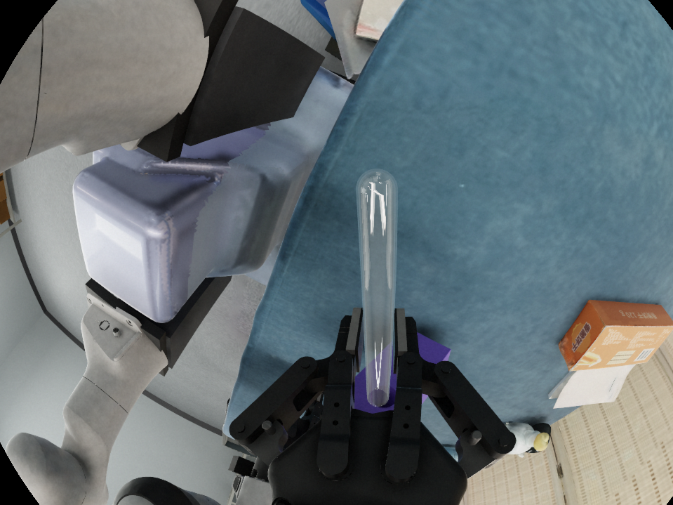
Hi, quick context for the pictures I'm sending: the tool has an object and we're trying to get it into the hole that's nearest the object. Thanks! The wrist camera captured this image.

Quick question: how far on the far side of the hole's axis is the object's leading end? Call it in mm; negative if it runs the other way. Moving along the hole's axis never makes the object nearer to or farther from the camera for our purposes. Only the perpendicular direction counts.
-5.0
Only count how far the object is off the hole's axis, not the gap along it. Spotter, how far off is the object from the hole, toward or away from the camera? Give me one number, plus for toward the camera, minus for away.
+5.0 mm
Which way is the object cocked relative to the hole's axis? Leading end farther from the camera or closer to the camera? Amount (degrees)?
0.2° closer
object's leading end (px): (377, 397)
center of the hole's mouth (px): (384, 396)
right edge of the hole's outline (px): (397, 396)
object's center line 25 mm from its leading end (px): (378, 383)
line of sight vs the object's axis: 28.7°
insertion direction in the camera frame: [0.07, 0.84, 0.55]
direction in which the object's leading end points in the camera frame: [0.06, 0.84, 0.54]
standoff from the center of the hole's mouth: 6.3 mm
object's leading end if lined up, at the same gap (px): (384, 393)
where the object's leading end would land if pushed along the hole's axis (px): (377, 400)
